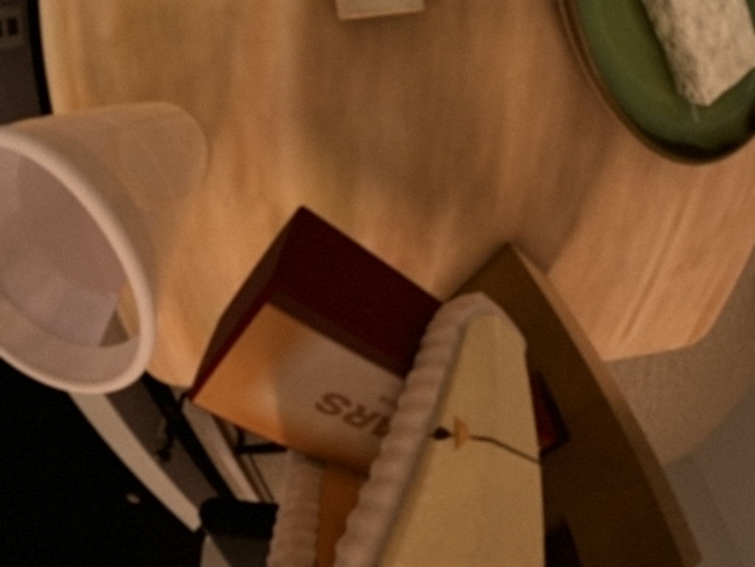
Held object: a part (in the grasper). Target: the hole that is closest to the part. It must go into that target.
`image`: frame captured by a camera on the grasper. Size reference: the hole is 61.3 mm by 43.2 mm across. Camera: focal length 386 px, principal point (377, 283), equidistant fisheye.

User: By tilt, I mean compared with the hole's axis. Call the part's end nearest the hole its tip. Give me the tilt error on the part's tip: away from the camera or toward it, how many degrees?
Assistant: Toward the camera, 2°

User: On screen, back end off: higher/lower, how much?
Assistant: Higher, 3°

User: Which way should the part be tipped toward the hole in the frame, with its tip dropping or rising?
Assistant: rising

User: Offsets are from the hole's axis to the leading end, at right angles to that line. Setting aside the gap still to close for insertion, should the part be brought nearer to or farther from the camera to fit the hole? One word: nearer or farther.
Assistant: farther

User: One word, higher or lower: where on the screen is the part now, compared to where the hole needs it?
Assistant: lower

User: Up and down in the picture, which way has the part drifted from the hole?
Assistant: Down

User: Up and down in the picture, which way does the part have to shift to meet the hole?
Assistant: Up
